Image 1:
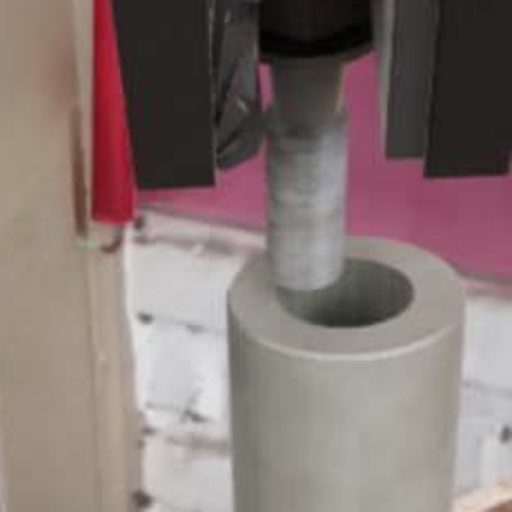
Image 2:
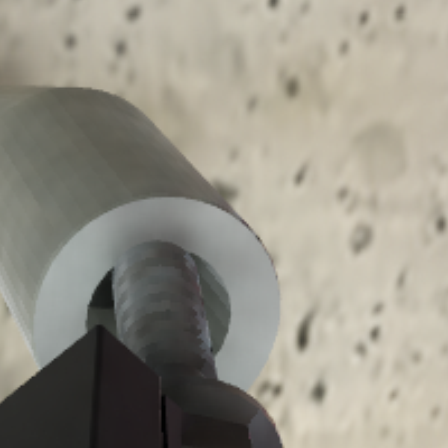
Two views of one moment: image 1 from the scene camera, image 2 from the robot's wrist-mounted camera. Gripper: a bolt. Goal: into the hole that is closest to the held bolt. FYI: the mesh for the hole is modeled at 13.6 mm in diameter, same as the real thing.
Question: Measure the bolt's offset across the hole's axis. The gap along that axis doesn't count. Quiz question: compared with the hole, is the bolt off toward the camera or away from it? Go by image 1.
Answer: Away from it
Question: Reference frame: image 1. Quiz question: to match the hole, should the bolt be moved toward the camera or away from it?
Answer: Toward it
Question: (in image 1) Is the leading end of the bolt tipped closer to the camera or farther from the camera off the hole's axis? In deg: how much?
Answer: farther, 13°
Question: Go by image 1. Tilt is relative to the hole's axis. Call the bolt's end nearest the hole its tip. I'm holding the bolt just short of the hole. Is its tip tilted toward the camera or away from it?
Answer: Away from the camera.
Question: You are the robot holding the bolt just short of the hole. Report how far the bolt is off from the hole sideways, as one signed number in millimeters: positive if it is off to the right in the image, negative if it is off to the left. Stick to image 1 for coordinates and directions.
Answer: -3.9 mm
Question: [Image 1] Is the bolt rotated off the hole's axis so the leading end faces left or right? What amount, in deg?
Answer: left, 1°
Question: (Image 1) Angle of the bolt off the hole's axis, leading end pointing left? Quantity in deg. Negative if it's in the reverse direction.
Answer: +1
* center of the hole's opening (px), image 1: (344, 292)
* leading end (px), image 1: (304, 263)
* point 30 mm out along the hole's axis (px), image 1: (348, 8)
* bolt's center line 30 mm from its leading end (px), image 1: (307, 16)
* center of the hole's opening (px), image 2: (159, 318)
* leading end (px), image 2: (155, 279)
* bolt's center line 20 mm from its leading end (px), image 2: (172, 395)
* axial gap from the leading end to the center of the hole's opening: 1.9 mm
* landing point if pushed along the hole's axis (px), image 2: (150, 272)
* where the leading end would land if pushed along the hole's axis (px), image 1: (304, 280)
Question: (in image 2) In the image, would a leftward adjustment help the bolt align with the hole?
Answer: No
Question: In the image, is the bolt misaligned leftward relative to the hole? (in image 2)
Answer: Yes
